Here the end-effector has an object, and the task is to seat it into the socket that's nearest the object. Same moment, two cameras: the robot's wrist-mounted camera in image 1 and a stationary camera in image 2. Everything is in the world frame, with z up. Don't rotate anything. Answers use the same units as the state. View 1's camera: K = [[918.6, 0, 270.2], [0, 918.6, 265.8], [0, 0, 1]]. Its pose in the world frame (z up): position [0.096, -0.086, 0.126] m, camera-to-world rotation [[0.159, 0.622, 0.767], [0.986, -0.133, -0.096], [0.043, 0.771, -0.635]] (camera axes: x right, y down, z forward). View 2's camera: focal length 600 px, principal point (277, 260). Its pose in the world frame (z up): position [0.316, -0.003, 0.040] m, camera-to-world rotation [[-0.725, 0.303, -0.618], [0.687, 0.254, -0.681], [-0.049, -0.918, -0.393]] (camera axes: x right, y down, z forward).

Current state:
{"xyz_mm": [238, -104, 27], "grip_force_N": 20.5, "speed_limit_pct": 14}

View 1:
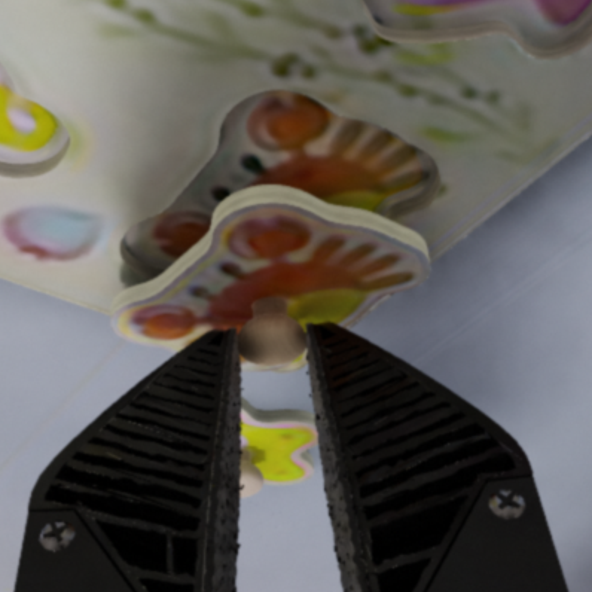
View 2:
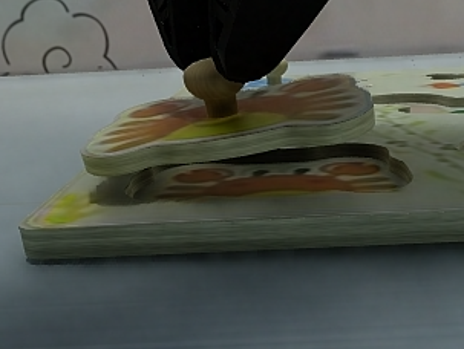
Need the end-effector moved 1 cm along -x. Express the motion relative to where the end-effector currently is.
[-10, 0, 0]
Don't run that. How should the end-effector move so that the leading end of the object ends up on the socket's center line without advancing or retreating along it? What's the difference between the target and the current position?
[-7, 4, 0]
